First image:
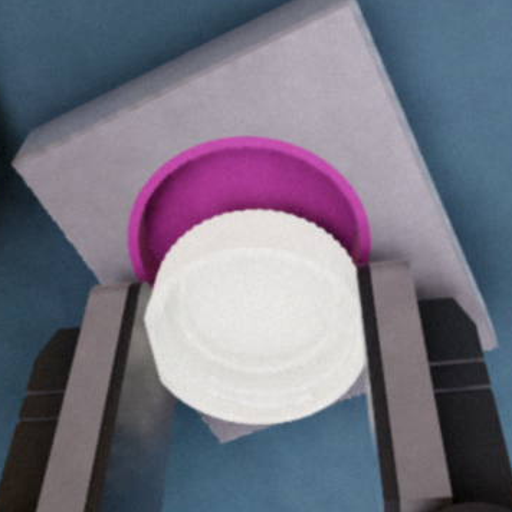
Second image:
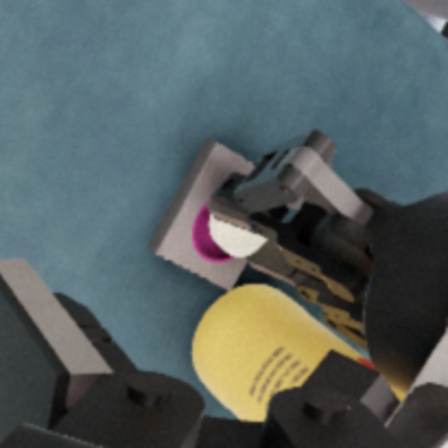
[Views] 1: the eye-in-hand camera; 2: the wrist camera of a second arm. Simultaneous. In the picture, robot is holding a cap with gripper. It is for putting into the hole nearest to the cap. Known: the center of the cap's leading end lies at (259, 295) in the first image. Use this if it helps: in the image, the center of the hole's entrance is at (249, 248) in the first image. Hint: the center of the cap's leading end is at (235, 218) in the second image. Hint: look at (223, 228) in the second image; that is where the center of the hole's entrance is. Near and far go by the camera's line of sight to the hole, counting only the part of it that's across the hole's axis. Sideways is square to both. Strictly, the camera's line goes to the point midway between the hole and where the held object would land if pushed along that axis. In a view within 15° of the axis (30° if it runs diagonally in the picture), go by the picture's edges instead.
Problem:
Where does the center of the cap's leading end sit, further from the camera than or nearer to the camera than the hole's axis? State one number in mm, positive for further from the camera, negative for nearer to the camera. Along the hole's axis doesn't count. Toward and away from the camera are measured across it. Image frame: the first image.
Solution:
6.6

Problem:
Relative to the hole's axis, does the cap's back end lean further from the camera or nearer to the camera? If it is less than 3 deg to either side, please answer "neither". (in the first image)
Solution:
neither
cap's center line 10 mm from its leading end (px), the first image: (256, 339)
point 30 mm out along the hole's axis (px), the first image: (239, 394)
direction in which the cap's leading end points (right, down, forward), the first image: [0.02, -0.60, 0.80]
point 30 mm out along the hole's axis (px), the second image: (254, 249)
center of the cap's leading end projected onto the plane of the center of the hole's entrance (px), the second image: (233, 216)
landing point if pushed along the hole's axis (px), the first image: (259, 288)

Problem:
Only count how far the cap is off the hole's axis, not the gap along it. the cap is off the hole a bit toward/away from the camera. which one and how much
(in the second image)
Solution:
away, 1.1 mm
